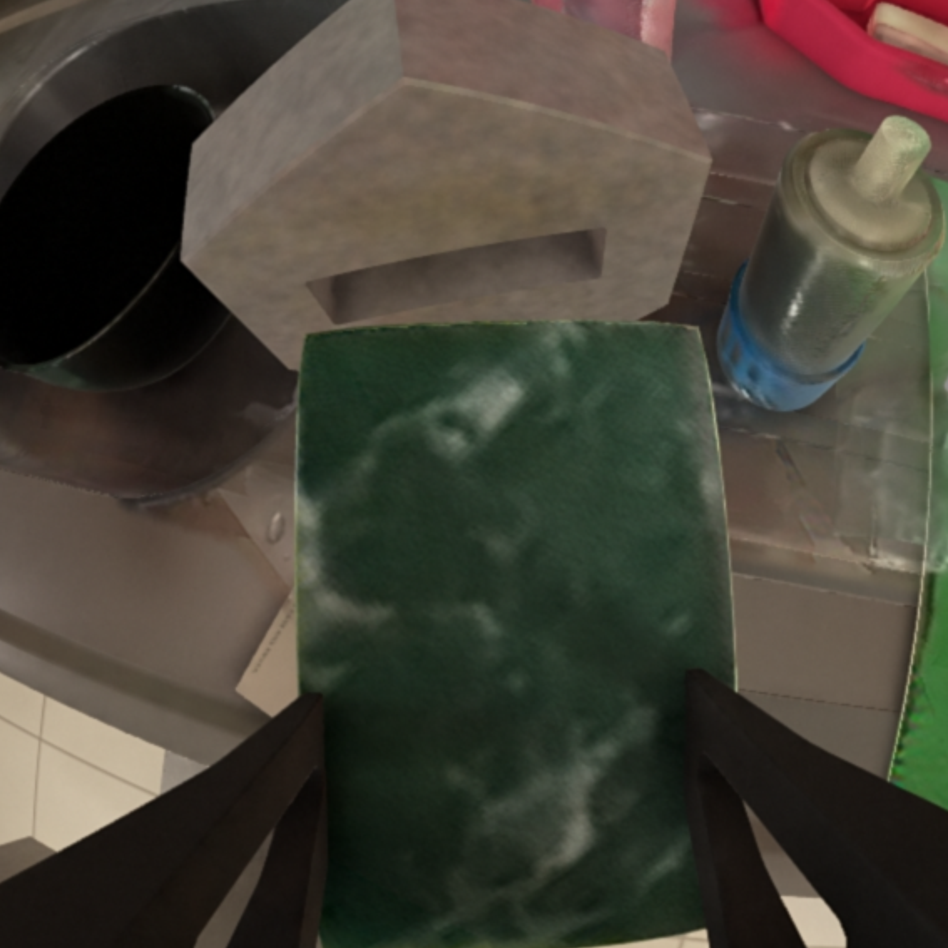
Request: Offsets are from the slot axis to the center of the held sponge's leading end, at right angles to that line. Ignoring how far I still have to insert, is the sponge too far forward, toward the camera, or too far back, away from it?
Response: It's too far forward.

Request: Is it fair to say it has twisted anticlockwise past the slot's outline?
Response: No

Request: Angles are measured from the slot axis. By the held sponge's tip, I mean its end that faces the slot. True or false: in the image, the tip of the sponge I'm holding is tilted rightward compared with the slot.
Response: True

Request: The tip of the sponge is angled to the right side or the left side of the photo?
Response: It is angled to the right side.

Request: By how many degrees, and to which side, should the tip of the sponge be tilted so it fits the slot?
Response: 6° to the left

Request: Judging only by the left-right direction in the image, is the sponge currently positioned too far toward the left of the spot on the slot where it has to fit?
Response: No

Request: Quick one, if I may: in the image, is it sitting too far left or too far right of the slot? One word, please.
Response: right

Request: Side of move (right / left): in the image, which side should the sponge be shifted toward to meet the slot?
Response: Left
